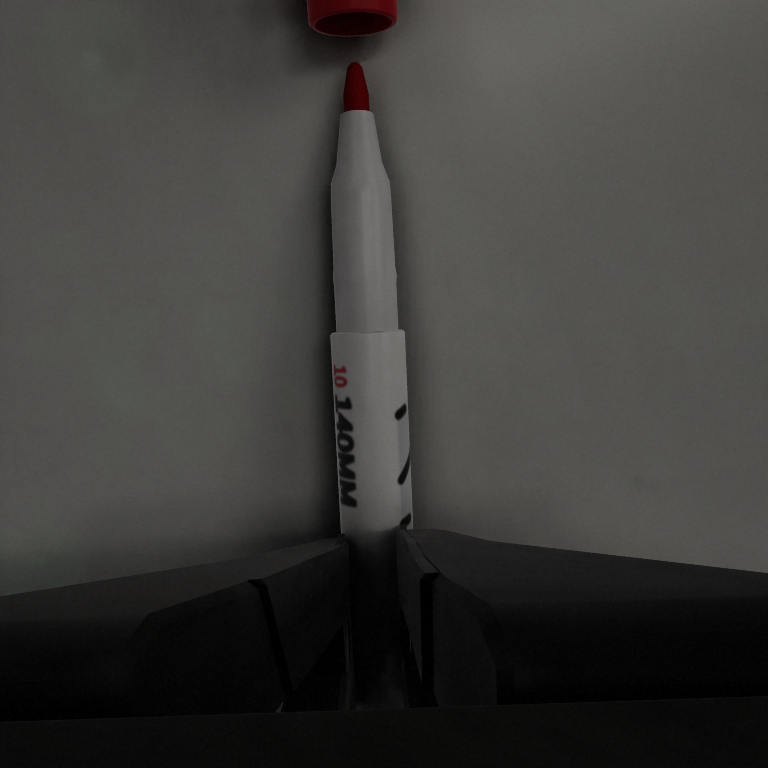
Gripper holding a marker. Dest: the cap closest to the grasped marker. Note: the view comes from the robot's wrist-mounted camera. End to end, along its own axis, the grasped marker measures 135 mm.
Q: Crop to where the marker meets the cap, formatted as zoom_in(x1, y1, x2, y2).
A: zoom_in(200, 0, 550, 350)
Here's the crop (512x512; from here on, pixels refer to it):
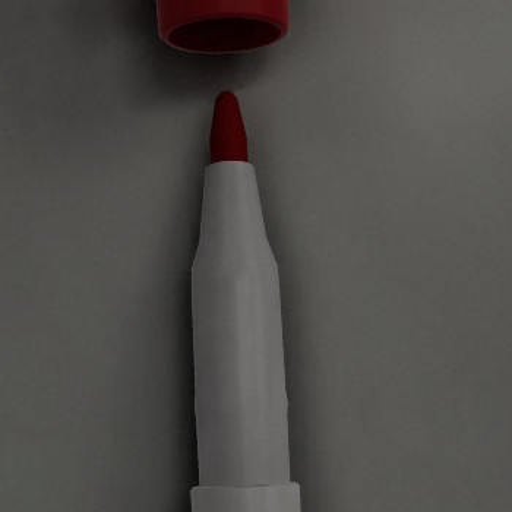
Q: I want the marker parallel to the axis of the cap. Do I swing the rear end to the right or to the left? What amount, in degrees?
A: 0°
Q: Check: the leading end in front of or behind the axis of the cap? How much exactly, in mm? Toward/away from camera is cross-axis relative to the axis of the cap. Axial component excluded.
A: Behind, 5.6 mm
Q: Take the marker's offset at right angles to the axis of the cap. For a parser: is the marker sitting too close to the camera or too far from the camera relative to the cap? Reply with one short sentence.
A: It is too far from the camera.
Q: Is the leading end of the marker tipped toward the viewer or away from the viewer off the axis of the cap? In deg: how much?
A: Away, 7°
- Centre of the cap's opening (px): (224, 35)
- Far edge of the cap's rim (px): (225, 51)
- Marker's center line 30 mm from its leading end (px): (242, 429)
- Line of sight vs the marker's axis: 70°
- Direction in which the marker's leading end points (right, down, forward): [-0.05, -0.99, -0.10]
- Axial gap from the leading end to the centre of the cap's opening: 3.0 mm
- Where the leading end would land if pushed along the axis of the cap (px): (223, 54)
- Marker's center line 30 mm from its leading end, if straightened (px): (245, 427)
